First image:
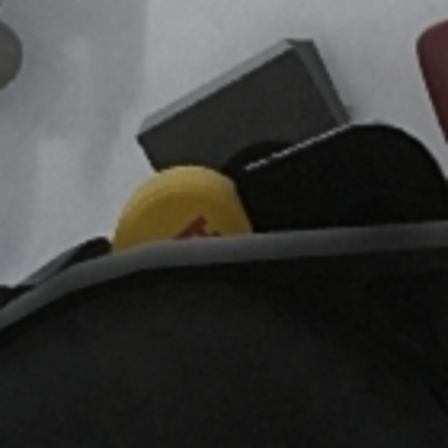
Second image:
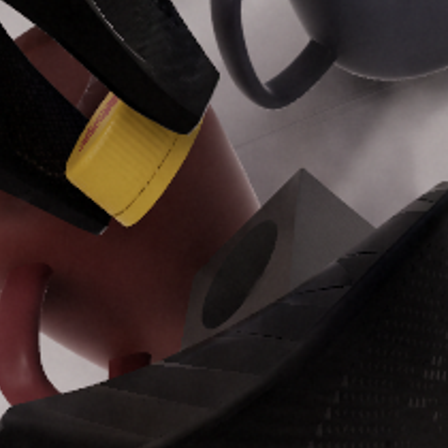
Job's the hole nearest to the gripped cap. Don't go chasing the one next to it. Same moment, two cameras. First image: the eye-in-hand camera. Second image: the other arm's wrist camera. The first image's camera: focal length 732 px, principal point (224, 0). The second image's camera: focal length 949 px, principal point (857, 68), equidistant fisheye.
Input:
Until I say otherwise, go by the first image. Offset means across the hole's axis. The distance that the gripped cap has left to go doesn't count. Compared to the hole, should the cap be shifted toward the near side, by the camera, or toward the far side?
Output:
Toward the far side, 5 mm.
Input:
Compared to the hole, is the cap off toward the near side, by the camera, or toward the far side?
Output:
Toward the near side, 5 mm.
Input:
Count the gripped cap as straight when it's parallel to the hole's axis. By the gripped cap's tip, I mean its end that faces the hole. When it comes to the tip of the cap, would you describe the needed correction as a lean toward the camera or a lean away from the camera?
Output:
Toward
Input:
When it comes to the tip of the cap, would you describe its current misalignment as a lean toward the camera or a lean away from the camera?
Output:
Away
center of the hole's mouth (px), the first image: (272, 200)
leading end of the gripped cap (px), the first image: (188, 236)
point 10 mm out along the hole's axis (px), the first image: (276, 211)
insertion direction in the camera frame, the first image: [-0.03, -0.01, 1.00]
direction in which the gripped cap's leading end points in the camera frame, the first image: [-0.03, 0.03, 1.00]
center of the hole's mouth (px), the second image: (238, 273)
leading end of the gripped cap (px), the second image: (162, 166)
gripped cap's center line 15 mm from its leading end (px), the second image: (110, 123)
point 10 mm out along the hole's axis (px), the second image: (207, 249)
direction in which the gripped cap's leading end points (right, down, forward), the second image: [0.47, 0.62, 0.63]
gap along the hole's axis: 35 mm
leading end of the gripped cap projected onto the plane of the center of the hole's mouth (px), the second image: (278, 261)
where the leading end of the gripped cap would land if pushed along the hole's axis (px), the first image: (190, 193)
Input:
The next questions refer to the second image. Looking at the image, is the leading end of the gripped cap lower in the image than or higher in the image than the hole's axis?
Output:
higher
